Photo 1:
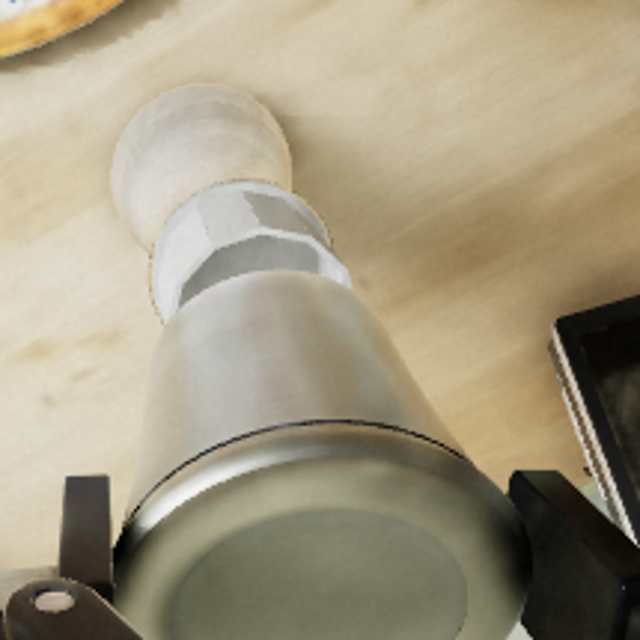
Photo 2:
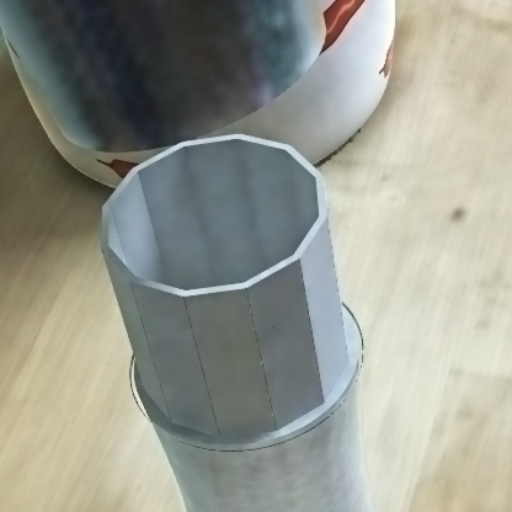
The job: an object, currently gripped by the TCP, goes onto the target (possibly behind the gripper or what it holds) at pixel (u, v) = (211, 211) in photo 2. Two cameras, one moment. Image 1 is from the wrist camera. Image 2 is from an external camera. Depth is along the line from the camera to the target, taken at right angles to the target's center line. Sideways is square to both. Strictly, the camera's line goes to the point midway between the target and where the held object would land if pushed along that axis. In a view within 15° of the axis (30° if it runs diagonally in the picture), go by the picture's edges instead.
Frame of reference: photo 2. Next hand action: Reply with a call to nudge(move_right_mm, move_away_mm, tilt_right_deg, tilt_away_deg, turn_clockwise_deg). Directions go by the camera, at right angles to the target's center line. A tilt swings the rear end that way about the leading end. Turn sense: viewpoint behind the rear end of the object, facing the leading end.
nudge(-1.6, -2.7, 8, -12, 0)
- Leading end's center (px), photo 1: (268, 375)
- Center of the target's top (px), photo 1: (262, 322)
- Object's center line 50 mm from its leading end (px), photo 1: (304, 556)
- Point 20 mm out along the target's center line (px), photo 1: (275, 353)
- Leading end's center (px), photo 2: (189, 72)
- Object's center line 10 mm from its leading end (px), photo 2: (169, 19)
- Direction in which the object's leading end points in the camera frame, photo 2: [0.33, 0.72, 0.61]
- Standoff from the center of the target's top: 28.9 mm
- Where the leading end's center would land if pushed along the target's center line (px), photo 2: (218, 200)
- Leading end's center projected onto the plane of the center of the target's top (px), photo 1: (249, 328)
